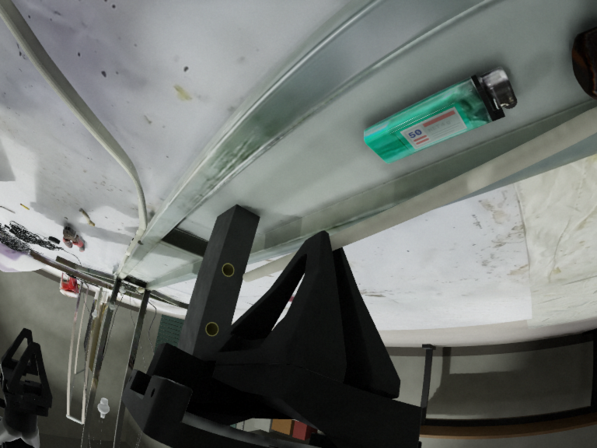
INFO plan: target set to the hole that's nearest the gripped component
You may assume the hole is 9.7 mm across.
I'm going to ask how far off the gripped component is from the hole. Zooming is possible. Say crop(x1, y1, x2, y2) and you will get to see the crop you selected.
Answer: crop(200, 220, 300, 320)
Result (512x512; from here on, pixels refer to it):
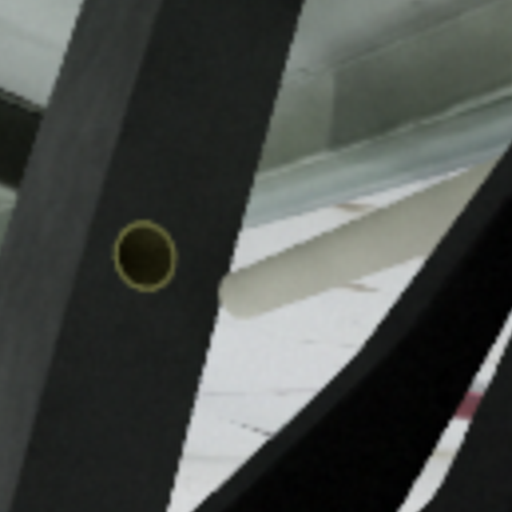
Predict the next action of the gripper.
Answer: Swing the gripped component's back end 6° down in the image, pivoting on its leading end. Move the gripped component 8.8 mm up in the image and 1.6 mm away from the camera. Then slide it straight in.
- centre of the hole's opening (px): (145,256)
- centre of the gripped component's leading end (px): (239,295)
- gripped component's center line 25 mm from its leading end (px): (327,260)
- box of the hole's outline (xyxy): [118, 226, 171, 286]
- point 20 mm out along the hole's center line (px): (203,241)
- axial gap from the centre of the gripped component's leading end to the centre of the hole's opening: 29.7 mm
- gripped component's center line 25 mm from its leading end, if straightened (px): (336,278)
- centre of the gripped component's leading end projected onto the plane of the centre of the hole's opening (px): (148,311)
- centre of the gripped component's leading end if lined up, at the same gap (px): (235,233)
